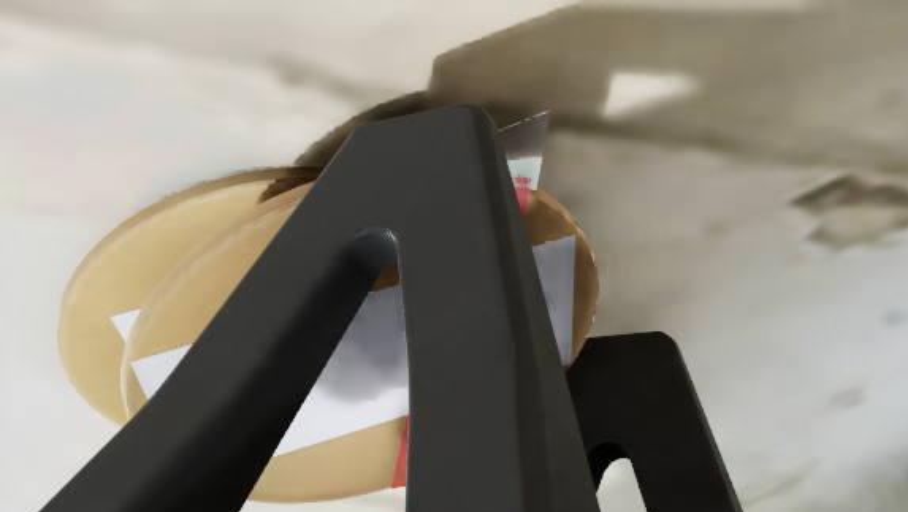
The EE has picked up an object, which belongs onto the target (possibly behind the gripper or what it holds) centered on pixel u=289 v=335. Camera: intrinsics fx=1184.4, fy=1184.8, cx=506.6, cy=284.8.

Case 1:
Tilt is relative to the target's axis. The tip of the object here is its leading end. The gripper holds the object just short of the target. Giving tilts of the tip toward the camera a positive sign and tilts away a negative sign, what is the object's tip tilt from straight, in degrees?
-2°
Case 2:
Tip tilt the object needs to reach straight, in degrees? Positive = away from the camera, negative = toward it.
-2°
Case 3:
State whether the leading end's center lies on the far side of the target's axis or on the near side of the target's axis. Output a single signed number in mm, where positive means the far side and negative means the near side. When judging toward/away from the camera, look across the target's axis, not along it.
-11
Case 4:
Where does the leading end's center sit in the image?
[371, 347]
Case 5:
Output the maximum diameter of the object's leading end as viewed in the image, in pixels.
489 px
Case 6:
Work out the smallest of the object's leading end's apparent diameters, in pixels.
303 px
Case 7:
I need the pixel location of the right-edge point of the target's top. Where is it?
[502, 296]
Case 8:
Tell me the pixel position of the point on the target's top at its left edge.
[63, 377]
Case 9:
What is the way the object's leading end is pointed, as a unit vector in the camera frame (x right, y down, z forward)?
[-0.34, -0.71, 0.62]
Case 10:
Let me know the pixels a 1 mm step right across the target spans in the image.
7.9
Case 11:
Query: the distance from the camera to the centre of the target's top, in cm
15.4 cm
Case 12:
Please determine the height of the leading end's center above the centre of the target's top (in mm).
12 mm
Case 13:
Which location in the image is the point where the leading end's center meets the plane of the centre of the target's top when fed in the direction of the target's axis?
[354, 269]
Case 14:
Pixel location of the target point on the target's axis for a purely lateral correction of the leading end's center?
[301, 413]
